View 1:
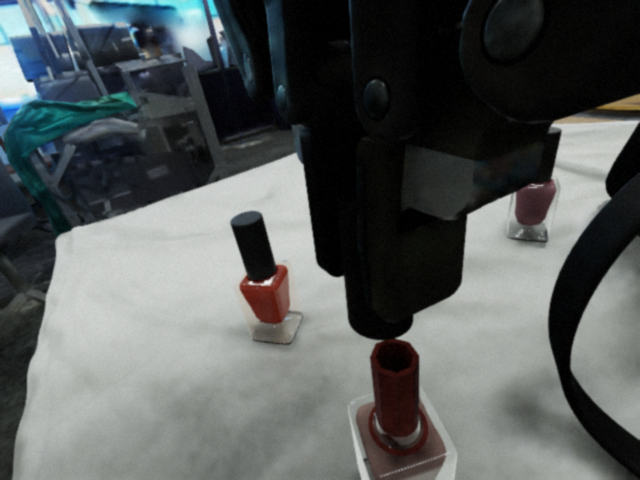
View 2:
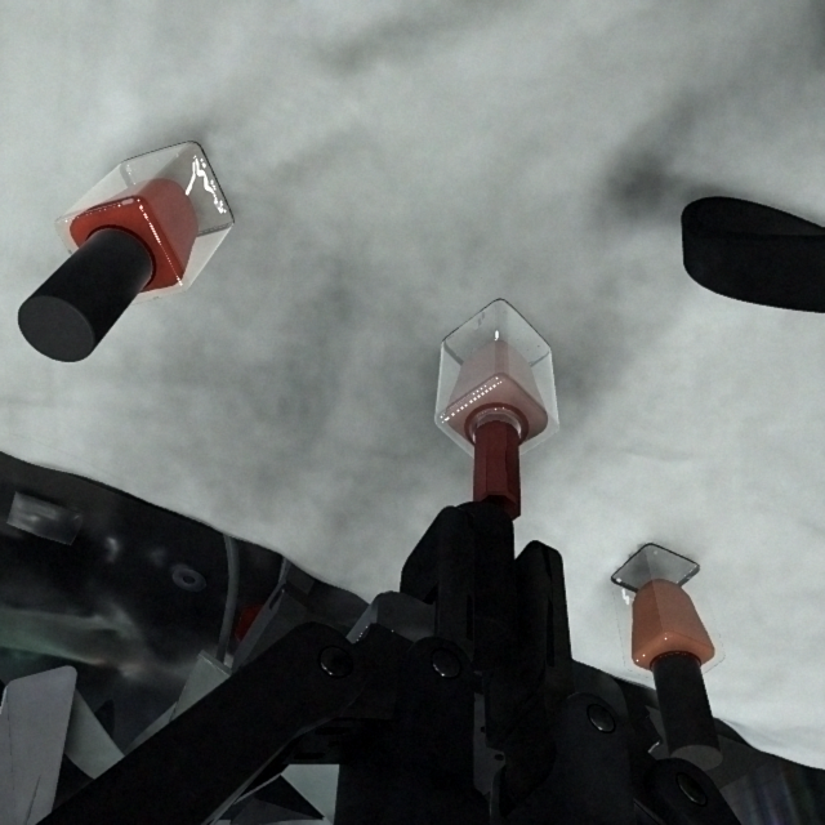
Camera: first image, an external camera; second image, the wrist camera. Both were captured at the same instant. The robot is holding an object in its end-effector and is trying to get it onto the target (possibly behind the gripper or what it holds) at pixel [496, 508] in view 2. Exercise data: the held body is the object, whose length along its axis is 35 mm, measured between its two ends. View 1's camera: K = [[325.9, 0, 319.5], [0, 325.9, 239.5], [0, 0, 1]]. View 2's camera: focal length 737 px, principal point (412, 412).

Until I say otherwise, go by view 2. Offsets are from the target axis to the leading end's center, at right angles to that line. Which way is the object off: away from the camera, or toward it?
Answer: toward

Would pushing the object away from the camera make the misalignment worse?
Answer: No

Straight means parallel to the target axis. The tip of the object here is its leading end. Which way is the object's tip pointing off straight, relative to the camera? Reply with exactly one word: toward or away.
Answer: away

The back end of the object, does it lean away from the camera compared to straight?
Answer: No

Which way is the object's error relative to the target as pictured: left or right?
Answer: Left
